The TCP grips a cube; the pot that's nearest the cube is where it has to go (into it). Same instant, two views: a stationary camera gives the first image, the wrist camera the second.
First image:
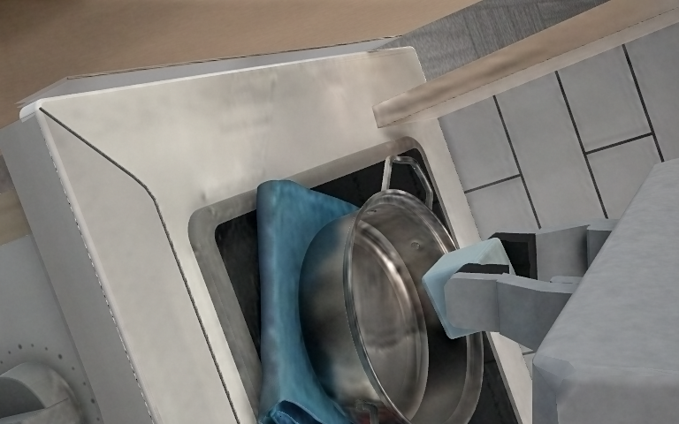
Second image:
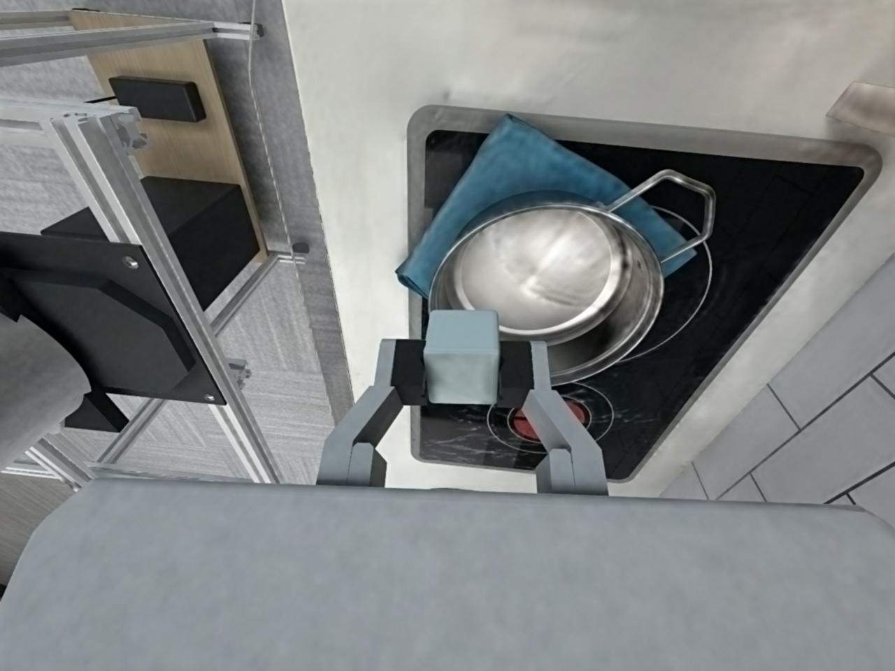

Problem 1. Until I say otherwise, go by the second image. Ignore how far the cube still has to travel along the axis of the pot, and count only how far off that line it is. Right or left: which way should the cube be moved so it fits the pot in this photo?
right

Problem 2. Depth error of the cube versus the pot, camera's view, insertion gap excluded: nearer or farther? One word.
nearer

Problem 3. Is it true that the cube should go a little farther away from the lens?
Yes

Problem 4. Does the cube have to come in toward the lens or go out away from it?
out

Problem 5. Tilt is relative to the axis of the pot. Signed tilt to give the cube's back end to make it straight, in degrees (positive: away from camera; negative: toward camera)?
+2°
